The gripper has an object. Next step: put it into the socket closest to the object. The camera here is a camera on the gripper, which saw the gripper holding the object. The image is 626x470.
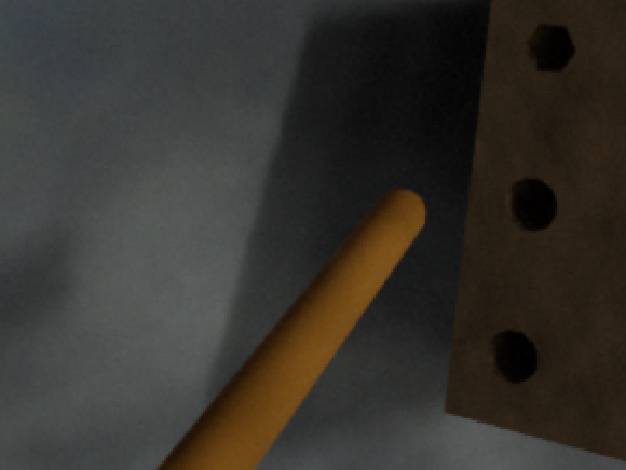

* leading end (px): (404, 208)
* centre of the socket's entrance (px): (530, 204)
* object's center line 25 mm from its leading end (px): (346, 285)
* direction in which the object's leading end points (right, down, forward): [0.42, -0.31, 0.85]

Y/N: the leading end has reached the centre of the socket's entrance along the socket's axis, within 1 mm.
no
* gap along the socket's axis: 34.8 mm
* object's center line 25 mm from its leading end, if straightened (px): (310, 231)
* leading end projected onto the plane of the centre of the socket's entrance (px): (507, 183)

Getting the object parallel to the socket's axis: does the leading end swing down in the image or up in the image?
down

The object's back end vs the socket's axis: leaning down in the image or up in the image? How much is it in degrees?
down, 16°

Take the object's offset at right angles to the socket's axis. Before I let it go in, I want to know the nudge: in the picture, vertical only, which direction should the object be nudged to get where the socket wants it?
Down

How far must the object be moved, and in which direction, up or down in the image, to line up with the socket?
4.0 mm down

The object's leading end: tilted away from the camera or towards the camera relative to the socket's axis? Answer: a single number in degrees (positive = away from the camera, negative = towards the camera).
5

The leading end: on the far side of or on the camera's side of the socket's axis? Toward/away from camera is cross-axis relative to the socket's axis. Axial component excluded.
far side

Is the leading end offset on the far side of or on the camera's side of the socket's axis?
far side
